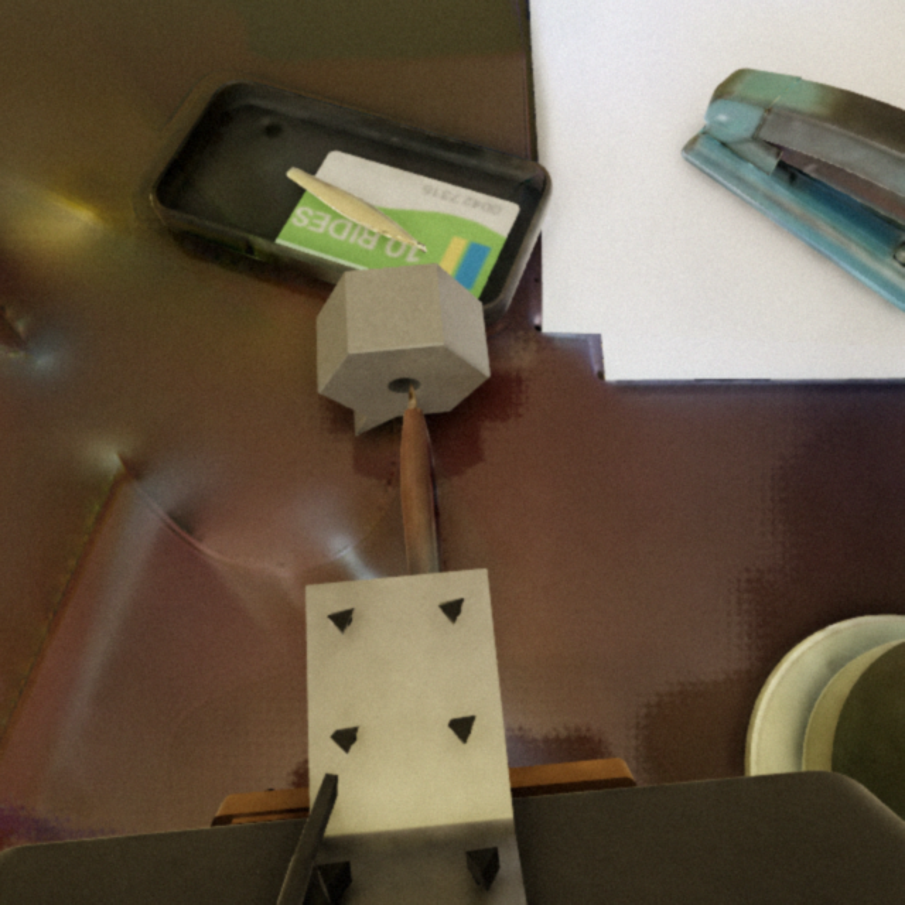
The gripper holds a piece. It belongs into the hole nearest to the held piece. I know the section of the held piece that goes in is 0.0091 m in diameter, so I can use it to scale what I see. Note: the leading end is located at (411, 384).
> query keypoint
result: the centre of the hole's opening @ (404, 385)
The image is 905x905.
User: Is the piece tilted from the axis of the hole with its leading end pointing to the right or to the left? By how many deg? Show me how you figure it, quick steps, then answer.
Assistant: Leading end at (411, 384)
30 mm back along its center line: (419, 482)
If it were straight, that would be at (418, 480)
The difference has a component of 0.7 px to the right
At about 3.55 px/mm, that's 0.7 / 3.55 = 0.2 mm
Its rear end leans asin(0.2 / 30) = 0° that way
Answer: 0°
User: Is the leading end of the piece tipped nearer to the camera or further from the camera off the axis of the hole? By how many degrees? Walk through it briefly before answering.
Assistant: If it were straight, the piece would be seen about 64° from end-on
It's seen about 68° from end-on
Its rear end leans 68 - 64 = 4° further from the camera, so its leading end points nearer to the camera
Answer: 4° nearer
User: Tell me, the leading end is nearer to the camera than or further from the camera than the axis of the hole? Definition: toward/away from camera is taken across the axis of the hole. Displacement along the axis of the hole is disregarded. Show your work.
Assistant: Leading end at (411, 384), hole at (404, 385)
Gap along the axis ≈ 2.9 mm
Pushed straight in, it lands at (410, 375)
Its miss has a component of 9.5 px nearer to the camera
Scale that way ≈ 1.5 px/mm
Offset = 9.5 / 1.5 = 6.3 mm
Answer: nearer
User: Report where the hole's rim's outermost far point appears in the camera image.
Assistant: (404, 392)
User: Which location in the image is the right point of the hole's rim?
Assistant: (421, 384)
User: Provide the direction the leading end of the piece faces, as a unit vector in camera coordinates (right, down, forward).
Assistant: [-0.09, -0.96, 0.28]
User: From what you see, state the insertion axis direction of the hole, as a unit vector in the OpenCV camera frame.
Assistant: [-0.09, -0.93, 0.35]
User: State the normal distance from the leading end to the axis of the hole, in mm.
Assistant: 6.7
